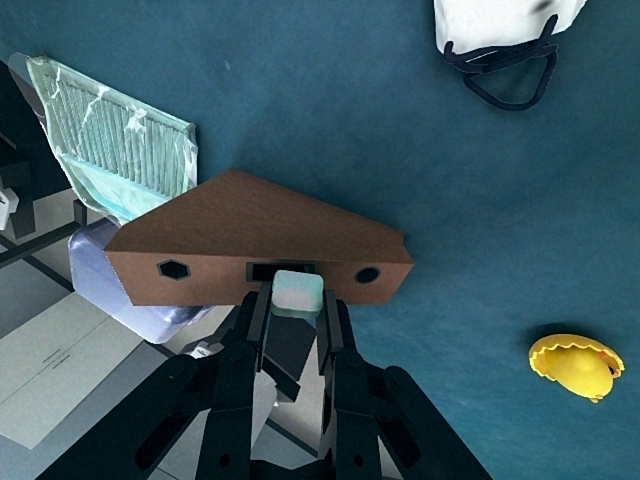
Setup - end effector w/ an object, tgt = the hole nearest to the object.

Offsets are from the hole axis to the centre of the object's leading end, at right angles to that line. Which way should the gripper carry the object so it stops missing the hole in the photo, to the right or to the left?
It should carry it to the left.

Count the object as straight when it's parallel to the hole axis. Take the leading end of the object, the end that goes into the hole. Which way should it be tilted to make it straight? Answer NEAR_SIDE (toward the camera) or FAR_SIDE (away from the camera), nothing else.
FAR_SIDE

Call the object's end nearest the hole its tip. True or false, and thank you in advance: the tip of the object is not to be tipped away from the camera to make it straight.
False

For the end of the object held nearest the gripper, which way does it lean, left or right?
left

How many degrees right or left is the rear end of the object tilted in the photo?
8° left.

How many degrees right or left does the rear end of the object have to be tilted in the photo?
8° right.
